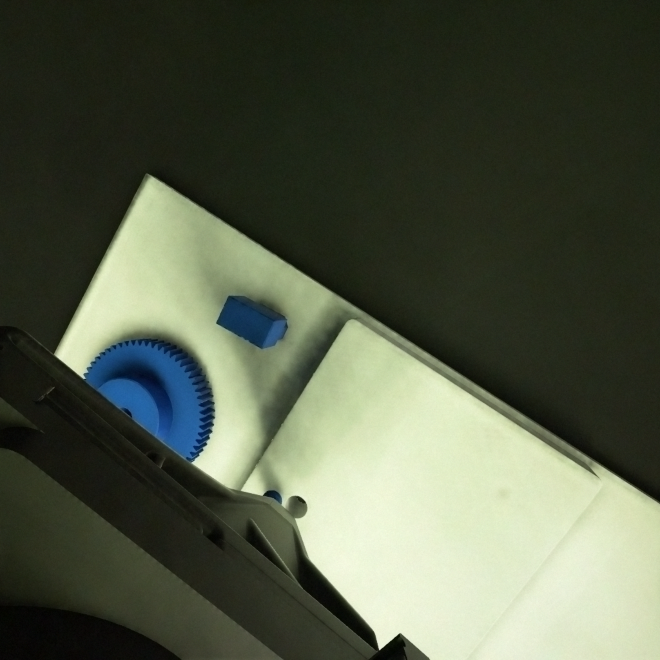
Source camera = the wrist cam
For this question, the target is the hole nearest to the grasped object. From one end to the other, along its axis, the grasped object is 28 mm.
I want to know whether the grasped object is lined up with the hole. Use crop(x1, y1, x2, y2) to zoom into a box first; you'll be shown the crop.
crop(230, 460, 330, 560)
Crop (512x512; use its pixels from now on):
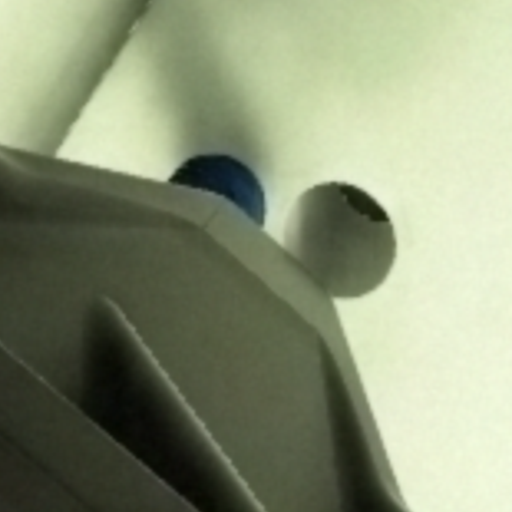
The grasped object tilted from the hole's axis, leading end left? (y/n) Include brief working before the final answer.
Leading end at (215, 204)
10 mm back along its center line: (180, 251)
If it were straight, that would be at (168, 261)
The difference has a component of 12.1 px right
At about 13.03 px/mm, that's 12.1 / 13.03 = 0.9 mm
Its rear end leans asin(0.9 / 10) = 5° that way, so its leading end points left
Answer: Yes
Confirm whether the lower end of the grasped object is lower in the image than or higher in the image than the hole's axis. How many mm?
Higher, 3.1 mm
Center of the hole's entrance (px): (338, 240)
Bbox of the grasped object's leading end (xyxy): [164, 152, 266, 257]
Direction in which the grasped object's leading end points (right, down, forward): [0.13, 0.02, 0.99]
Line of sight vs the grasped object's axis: 23°
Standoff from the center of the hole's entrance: 2.7 mm
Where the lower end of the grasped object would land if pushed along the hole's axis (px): (226, 190)
